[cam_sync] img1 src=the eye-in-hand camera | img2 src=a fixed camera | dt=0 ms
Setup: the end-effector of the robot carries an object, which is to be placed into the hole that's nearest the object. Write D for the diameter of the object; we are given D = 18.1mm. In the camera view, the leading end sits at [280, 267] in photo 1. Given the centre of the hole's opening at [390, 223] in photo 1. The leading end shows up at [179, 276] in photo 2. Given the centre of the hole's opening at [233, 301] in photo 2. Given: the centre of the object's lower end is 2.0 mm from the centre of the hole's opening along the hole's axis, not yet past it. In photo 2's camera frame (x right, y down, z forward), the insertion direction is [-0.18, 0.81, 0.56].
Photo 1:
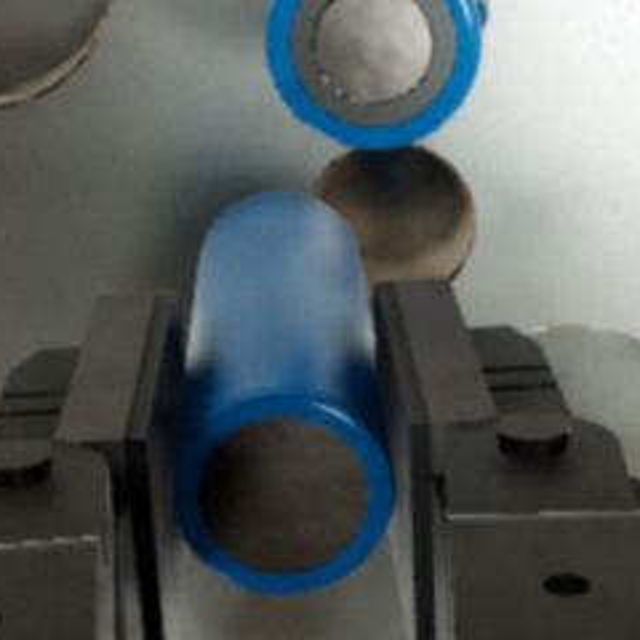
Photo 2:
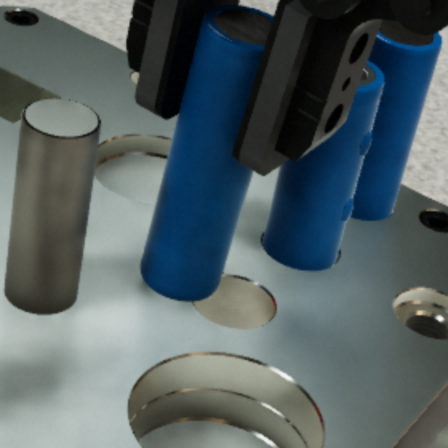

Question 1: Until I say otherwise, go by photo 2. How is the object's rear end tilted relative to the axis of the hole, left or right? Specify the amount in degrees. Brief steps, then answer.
Leading end at [179, 276]
50 mm back along its center line: [232, 85]
If it were straight, that would be at [218, 80]
The difference has a component of 14.9 px right
At about 4.99 px/mm, that's 14.9 / 4.99 = 3.0 mm
Its rear end leans asin(3.0 / 50) = 3° that way, so its leading end points left
Final answer: 3° right
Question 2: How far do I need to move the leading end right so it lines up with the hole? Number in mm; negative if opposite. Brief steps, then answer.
Leading end at [179, 276], hole at [233, 301]
Gap along the axis ≈ 2.0 mm
Pushed straight in, it lands at [177, 283]
Its miss has a component of 58.7 px left
Scale that way ≈ 4.5 px/mm
Offset = 58.7 / 4.5 = 13.0 mm
Final answer: +13.0
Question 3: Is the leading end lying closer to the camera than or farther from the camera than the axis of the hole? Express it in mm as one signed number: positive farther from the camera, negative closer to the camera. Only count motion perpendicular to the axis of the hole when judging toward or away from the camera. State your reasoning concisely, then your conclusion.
Photo 2: leading end at [179, 276], hole at [233, 301]
Photo 1: leading end at [280, 267], hole at [390, 223]
Let g be the gap along the axis, d the offset away from photo 2's camera, and s the offset to the right in photo 2
s ≈ -13.0 mm
In photo 2 it looks 2.5 mm out along the axis: 0.8 g + 0.6 d + 0.02 s = 2.5
In photo 1 it looks 4.9 mm out along the axis: 0.28 g - 0.84 d - 0.46 s = 4.9
Solving: g = 2.0 mm, d = 1.9 mm
Final answer: +1.9
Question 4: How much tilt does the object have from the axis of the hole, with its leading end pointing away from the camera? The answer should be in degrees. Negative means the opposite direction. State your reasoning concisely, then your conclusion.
Leading end at [179, 276]
50 mm back along its center line: [232, 85]
If it were straight, that would be at [218, 80]
The difference has a component of 1.5 px closer to the camera
At about 2.37 px/mm, that's 1.5 / 2.37 = 0.6 mm
Its rear end leans asin(0.6 / 50) = 1° that way, so its leading end points farther from the camera
Final answer: +1
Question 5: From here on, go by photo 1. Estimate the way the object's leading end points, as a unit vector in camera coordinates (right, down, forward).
[-0.09, -0.37, 0.92]
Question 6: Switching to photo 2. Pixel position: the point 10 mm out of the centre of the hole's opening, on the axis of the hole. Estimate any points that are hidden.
[242, 265]
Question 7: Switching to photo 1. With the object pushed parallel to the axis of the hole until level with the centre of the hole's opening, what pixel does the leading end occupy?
[281, 261]
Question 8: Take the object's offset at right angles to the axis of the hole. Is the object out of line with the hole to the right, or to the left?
left
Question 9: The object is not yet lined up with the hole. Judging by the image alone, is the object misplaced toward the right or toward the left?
Toward the left
